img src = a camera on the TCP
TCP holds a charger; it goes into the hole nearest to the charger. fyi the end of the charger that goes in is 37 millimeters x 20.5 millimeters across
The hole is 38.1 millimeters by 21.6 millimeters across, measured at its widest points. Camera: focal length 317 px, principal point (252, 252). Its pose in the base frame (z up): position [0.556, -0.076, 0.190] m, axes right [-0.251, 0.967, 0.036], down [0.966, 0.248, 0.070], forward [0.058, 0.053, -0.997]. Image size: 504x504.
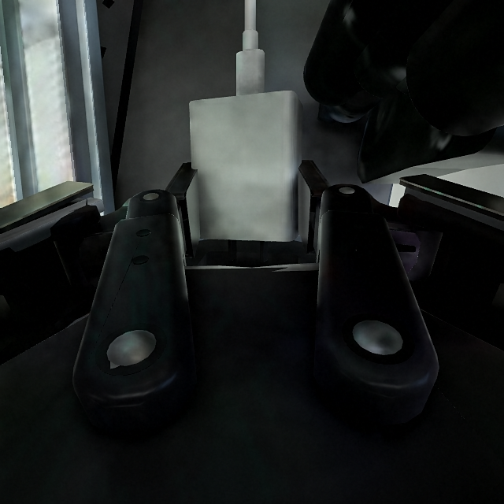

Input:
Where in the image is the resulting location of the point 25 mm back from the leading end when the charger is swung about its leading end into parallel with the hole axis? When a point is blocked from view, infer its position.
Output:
(247, 195)
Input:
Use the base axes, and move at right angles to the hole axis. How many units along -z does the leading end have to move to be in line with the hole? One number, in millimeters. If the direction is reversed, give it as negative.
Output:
0.2
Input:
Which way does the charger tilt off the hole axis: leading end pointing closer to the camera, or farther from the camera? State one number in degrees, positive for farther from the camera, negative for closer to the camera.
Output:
-12
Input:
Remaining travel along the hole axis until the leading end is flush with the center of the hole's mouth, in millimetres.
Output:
1.0 mm
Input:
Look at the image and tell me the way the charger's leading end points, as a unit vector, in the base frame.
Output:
[0.96, 0.26, -0.10]
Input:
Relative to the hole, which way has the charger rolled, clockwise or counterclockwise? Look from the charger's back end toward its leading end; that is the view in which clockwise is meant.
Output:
clockwise
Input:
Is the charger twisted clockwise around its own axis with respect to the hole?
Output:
yes
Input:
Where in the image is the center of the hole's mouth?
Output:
(248, 262)
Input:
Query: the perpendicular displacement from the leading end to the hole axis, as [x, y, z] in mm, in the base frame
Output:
[-0.1, 0.3, -0.2]
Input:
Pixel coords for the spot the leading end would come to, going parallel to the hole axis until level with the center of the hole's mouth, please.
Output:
(248, 262)
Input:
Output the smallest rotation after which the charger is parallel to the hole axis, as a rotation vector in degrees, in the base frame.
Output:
[-3, 11, 0]
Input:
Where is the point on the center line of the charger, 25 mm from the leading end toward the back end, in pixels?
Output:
(247, 193)
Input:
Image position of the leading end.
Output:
(248, 260)
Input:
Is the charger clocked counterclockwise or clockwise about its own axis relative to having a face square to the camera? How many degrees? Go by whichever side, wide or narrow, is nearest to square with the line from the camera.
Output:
18° clockwise
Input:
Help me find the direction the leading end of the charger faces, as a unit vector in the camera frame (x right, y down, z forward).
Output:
[0.01, 0.99, 0.16]
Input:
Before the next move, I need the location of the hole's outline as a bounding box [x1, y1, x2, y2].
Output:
[192, 250, 299, 277]
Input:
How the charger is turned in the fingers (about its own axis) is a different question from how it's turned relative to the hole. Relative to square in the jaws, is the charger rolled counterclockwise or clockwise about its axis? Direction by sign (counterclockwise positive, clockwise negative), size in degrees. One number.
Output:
-18
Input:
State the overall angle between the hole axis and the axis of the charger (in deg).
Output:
12
